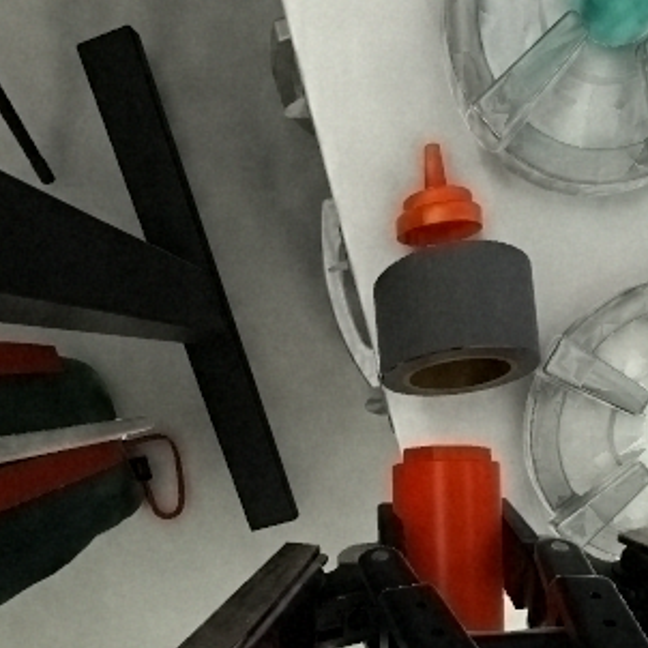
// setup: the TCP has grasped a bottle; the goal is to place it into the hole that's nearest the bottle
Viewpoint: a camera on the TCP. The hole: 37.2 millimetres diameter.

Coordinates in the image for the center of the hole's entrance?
(459, 375)
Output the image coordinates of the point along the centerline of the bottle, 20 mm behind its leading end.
(445, 510)
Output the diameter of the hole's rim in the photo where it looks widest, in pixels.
103
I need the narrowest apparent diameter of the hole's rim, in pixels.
28
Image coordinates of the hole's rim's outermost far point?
(459, 388)
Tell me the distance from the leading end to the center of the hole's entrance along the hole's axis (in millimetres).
30
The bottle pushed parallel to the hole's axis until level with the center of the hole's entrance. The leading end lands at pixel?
(437, 363)
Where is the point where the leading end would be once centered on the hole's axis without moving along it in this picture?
(466, 454)
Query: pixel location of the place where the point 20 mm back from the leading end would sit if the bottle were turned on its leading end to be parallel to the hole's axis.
(451, 510)
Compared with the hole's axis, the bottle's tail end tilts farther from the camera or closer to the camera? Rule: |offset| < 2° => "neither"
neither
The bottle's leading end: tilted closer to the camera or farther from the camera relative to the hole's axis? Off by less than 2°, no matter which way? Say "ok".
ok
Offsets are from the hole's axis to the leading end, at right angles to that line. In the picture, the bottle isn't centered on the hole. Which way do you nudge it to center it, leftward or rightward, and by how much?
Rightward, 7 mm
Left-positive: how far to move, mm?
-7 mm
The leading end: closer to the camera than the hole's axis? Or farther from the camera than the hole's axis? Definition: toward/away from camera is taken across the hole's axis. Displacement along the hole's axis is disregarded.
closer
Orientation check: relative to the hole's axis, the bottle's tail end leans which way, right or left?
left
